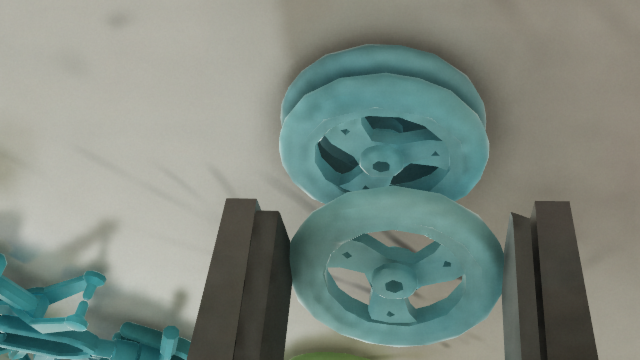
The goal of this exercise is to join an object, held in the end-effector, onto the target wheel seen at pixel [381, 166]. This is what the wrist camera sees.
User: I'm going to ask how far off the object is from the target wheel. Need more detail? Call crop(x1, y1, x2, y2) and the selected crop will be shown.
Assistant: crop(170, 0, 530, 360)
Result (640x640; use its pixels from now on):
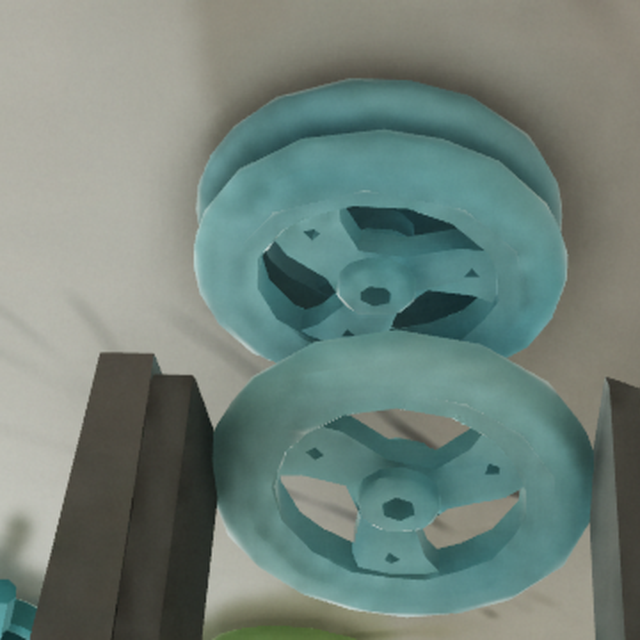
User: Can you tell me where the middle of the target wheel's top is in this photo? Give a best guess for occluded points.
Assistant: (376, 296)
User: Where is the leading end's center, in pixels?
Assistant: (400, 462)
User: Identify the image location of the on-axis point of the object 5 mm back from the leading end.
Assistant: (398, 509)
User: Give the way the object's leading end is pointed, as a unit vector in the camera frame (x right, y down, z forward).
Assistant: [0.12, -0.65, 0.75]
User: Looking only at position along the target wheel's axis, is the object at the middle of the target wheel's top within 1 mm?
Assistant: No
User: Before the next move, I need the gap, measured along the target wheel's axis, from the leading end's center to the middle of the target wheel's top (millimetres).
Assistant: 11.2
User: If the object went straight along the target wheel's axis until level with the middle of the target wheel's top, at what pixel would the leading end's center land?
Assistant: (405, 349)
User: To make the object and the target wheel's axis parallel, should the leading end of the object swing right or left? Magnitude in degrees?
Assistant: 1° left
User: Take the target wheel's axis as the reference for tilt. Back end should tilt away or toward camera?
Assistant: away
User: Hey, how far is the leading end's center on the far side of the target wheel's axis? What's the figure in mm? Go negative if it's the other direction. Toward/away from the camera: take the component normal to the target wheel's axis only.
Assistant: 7.3
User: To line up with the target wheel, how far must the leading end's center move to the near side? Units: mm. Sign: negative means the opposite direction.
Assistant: 7.3
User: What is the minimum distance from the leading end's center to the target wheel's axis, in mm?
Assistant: 7.7
